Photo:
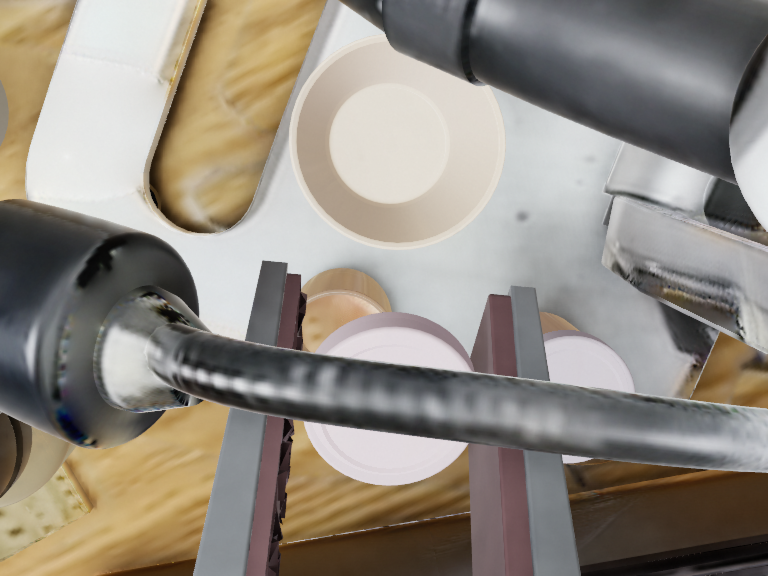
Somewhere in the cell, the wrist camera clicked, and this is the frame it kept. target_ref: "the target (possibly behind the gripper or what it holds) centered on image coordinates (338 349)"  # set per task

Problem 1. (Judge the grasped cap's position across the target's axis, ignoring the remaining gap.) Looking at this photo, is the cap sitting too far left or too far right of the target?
It's sitting too far right.
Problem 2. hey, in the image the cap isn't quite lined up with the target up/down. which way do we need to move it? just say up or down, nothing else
down
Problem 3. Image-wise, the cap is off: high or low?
High
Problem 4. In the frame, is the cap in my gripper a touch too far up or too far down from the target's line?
up
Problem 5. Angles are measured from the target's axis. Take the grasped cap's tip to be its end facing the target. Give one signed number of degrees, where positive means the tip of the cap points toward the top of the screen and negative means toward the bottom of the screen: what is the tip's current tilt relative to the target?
11.1
